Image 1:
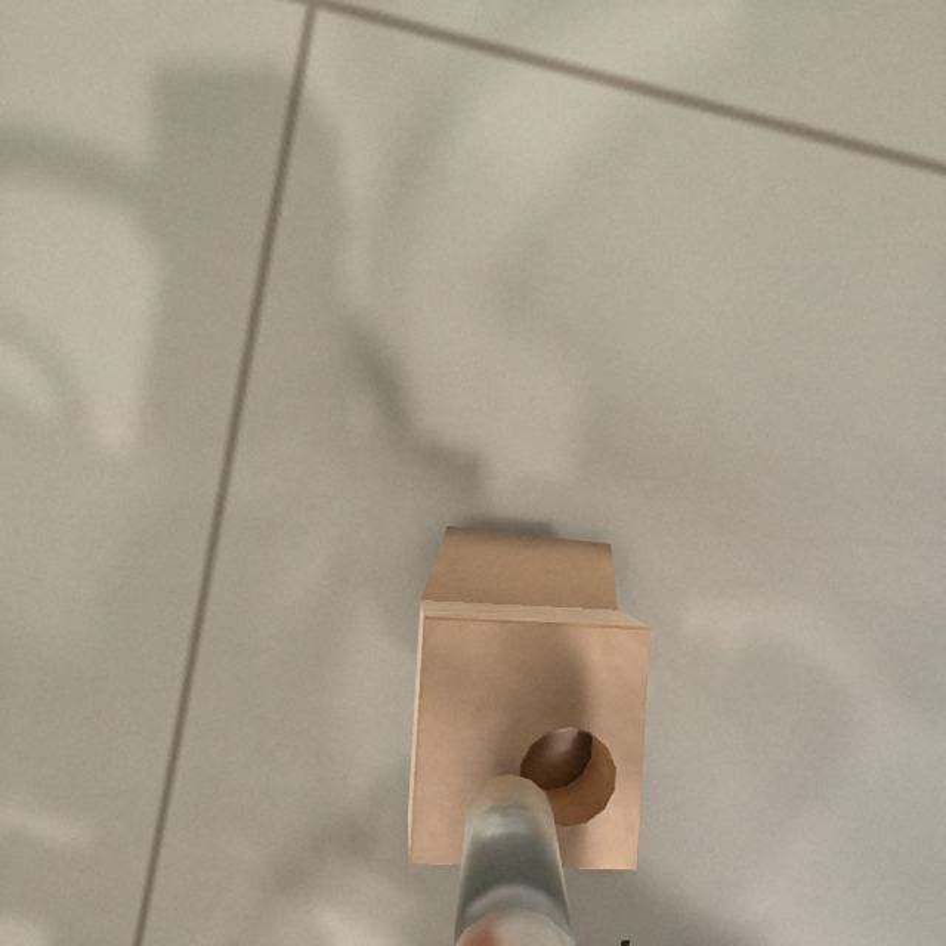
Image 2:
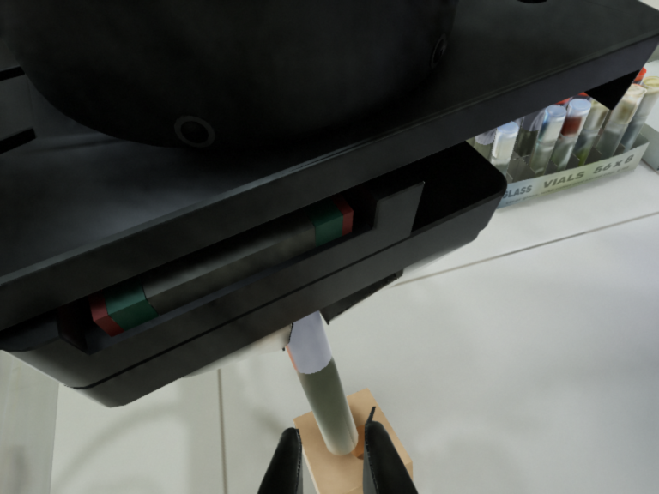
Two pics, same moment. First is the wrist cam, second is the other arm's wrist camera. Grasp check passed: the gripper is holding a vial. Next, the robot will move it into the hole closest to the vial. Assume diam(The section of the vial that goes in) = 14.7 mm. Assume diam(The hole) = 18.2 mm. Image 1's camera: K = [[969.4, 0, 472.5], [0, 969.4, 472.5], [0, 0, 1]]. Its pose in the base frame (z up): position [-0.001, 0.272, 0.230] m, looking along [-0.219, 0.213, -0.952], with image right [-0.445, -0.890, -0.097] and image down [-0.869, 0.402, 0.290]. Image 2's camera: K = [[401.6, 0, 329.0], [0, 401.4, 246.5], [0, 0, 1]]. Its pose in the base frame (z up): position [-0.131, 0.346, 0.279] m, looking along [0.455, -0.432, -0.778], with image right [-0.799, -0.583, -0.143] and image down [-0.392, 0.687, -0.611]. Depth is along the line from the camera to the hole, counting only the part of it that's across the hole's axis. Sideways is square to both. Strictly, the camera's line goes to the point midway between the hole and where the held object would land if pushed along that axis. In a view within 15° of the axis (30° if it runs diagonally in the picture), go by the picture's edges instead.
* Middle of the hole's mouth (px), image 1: (567, 777)
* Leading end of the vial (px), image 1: (509, 816)
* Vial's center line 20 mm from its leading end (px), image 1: (510, 861)
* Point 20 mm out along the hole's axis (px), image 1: (589, 812)
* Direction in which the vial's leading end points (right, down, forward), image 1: [0.03, 0.02, 1.00]
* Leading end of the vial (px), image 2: (342, 440)
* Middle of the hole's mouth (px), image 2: (367, 441)
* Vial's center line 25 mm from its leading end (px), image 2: (329, 405)
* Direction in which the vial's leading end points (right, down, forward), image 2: [0.22, 0.81, 0.54]
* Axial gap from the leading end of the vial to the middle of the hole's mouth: 13.7 mm
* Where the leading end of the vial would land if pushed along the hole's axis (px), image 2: (345, 458)
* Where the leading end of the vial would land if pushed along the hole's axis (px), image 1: (500, 791)
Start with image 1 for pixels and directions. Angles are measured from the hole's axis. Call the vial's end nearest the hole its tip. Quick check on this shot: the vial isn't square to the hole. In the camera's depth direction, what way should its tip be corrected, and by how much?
Toward the camera, 3°
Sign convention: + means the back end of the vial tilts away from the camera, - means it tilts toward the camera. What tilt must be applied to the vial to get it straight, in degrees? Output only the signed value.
+3
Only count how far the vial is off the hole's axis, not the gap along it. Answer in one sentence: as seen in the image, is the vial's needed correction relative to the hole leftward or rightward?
Its needed correction is rightward.
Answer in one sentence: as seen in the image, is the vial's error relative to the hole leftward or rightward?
Its error is leftward.
